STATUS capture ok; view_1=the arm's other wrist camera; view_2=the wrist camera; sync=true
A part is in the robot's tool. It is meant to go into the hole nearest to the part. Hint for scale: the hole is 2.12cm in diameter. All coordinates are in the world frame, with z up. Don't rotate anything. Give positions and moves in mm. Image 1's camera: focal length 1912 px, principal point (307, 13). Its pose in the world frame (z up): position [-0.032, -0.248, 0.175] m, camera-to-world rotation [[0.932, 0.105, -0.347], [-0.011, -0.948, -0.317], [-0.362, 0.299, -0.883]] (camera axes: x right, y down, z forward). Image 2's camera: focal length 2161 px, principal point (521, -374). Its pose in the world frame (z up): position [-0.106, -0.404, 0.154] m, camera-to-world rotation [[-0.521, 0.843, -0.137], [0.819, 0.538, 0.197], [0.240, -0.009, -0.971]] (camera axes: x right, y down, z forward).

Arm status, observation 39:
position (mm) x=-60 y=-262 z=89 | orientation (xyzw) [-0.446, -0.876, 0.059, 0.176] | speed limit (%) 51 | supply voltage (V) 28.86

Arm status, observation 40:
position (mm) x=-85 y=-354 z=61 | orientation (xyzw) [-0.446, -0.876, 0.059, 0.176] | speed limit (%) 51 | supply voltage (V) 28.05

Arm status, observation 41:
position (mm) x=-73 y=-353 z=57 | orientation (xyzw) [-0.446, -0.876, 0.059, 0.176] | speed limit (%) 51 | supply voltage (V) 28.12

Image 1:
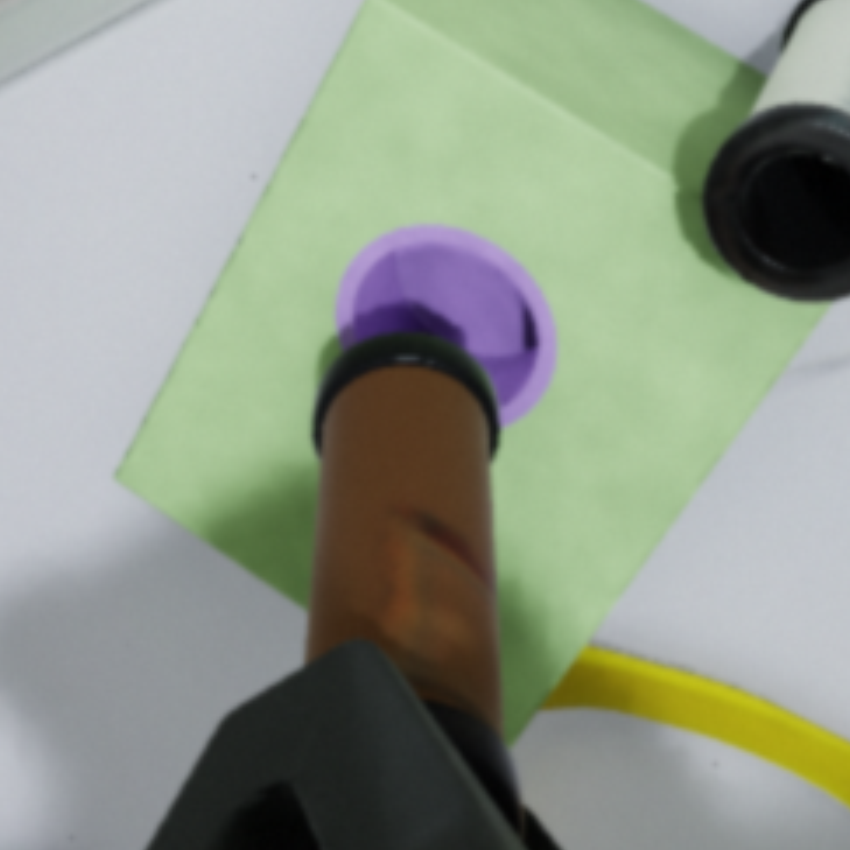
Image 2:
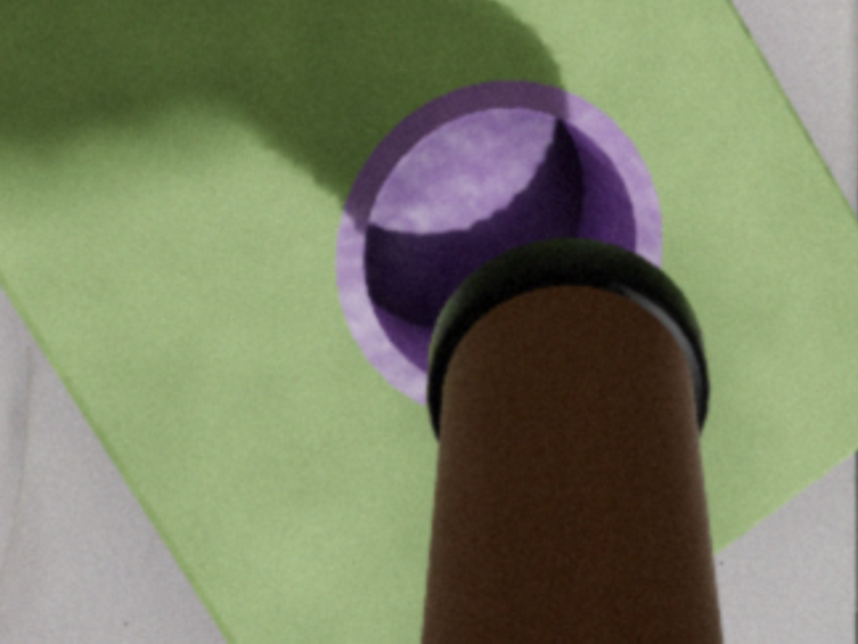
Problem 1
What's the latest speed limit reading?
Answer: 51%

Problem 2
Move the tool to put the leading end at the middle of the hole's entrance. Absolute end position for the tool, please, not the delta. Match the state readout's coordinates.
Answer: x=-75 y=-354 z=38
